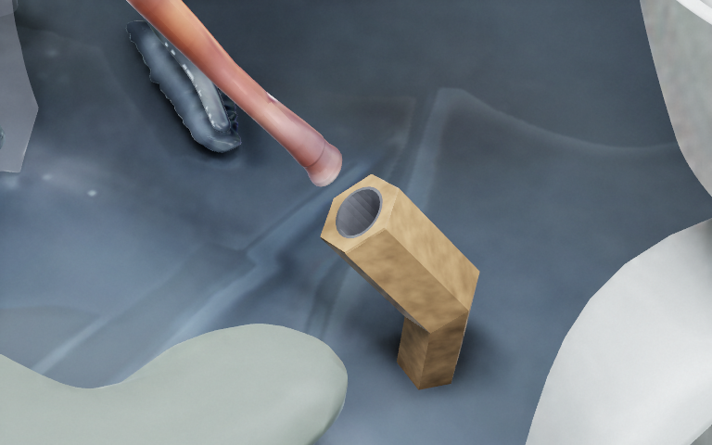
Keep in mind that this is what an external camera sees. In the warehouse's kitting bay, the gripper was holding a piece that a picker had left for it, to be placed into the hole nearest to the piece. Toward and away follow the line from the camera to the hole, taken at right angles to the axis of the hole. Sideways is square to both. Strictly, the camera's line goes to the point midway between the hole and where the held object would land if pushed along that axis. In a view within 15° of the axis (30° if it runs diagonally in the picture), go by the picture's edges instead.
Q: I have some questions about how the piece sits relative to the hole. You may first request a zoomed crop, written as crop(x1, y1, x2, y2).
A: crop(240, 10, 510, 280)
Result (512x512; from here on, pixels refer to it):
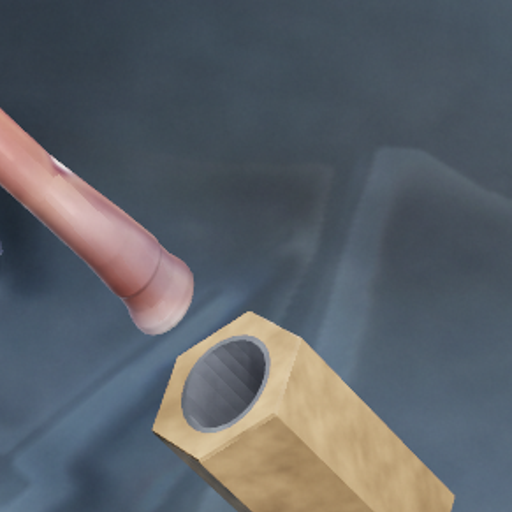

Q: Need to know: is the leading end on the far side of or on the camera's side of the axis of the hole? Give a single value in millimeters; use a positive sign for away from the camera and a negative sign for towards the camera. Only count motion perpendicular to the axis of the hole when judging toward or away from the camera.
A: -5.3

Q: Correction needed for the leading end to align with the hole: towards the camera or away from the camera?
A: away
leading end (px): (169, 304)
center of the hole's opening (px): (224, 383)
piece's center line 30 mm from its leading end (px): (23, 162)
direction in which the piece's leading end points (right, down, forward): [0.58, 0.55, 0.60]
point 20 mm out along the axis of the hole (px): (135, 297)
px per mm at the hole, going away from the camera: 4.5
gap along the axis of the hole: 19.1 mm
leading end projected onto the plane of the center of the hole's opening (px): (253, 387)
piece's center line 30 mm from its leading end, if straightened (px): (24, 161)
